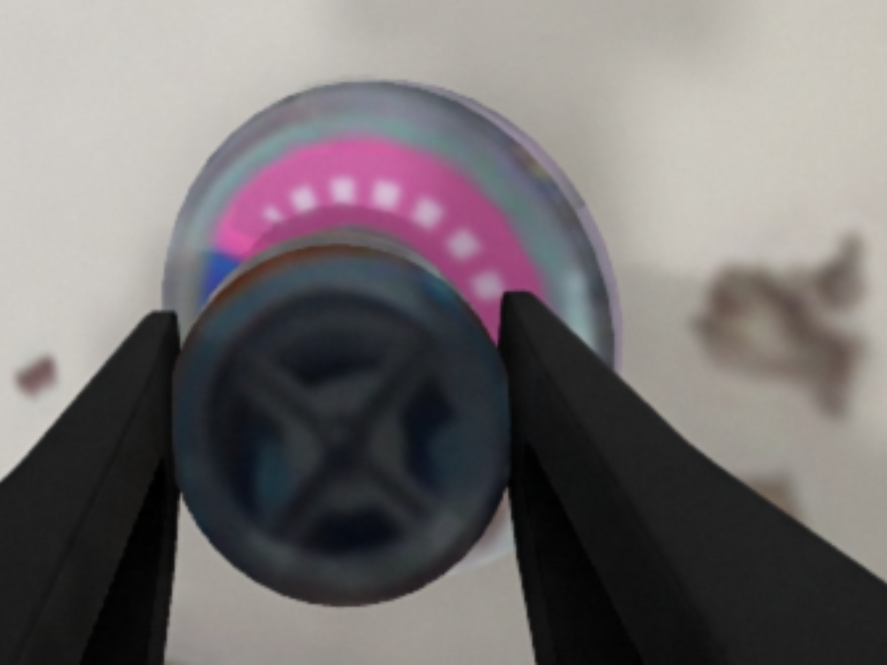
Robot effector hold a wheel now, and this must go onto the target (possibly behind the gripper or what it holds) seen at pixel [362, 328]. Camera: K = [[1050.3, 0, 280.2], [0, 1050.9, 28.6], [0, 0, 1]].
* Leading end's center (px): (338, 397)
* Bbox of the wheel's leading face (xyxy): [178, 231, 500, 565]
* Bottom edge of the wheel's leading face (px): (338, 565)
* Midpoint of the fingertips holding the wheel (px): (337, 347)
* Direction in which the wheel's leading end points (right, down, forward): [0.04, 0.04, 1.00]
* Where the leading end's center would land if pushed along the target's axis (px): (364, 376)

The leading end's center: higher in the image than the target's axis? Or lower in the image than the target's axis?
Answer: Lower

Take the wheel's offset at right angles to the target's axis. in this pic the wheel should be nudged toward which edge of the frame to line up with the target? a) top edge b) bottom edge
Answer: a

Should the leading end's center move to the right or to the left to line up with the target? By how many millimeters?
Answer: 0.3 mm left
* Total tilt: 23.6°
